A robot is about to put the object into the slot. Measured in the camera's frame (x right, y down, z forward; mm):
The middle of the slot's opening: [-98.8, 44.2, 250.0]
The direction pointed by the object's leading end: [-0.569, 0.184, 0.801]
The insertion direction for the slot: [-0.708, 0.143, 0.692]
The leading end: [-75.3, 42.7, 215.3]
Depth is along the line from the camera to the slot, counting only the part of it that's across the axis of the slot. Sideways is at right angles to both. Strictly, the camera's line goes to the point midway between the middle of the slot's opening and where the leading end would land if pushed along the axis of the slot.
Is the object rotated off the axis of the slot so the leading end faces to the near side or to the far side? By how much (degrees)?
far side, 10°
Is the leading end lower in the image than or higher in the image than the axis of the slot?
lower
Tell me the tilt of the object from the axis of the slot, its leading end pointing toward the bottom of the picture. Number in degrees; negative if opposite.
1
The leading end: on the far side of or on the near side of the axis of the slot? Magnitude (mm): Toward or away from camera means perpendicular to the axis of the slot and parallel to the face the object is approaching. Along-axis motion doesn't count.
near side, 8 mm
